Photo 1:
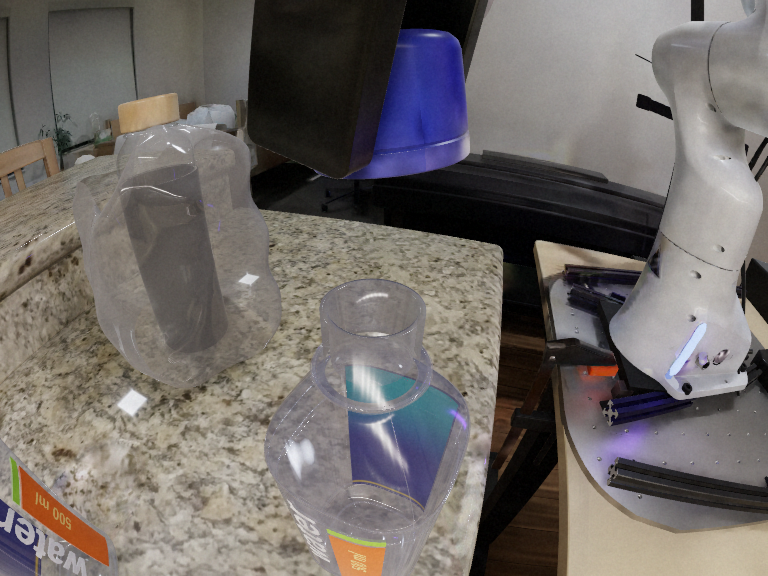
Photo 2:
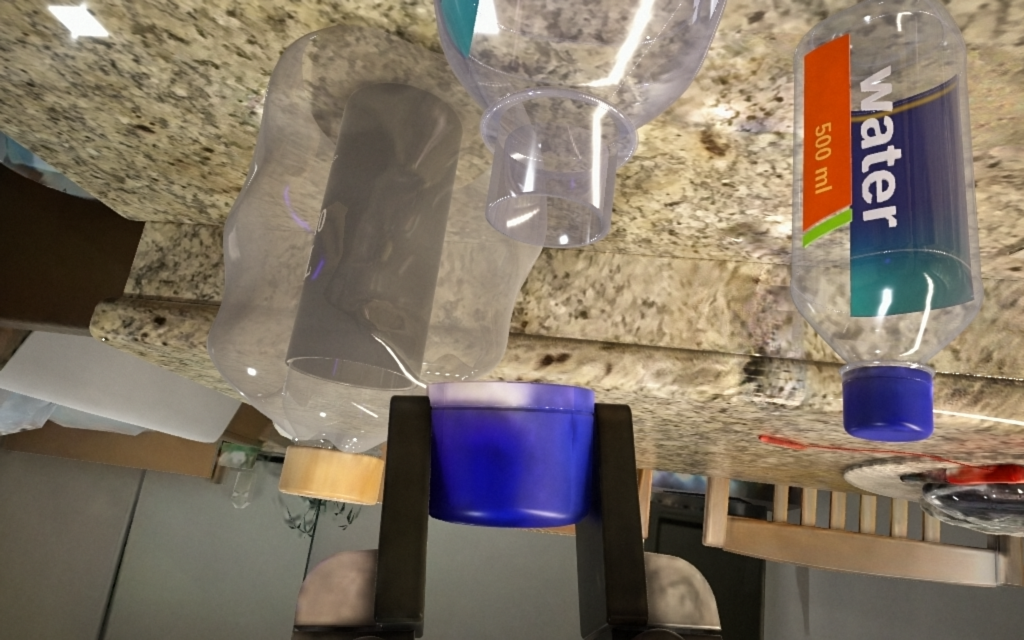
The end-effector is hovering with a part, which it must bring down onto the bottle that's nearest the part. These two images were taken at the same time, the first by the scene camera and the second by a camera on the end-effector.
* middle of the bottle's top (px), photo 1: (372, 306)
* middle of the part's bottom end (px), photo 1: (391, 155)
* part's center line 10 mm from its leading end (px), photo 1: (384, 105)
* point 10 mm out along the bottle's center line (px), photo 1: (373, 269)
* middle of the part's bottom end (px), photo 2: (510, 388)
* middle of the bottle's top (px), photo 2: (547, 221)
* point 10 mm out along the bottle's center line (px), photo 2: (541, 267)
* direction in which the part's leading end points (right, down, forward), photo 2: [0.03, -0.98, 0.18]
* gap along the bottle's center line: 35.0 mm
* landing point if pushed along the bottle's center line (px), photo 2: (533, 216)
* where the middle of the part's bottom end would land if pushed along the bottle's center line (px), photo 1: (384, 302)
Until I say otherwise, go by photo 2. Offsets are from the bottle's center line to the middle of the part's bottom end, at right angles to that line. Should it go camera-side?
No.
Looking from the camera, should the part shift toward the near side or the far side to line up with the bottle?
Far side
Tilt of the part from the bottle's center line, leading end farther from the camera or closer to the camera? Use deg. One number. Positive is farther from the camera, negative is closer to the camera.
-7
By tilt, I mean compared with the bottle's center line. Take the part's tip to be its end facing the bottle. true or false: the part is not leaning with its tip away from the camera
true
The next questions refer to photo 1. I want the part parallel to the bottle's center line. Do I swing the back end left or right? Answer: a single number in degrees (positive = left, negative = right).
-9
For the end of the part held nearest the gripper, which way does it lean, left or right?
left
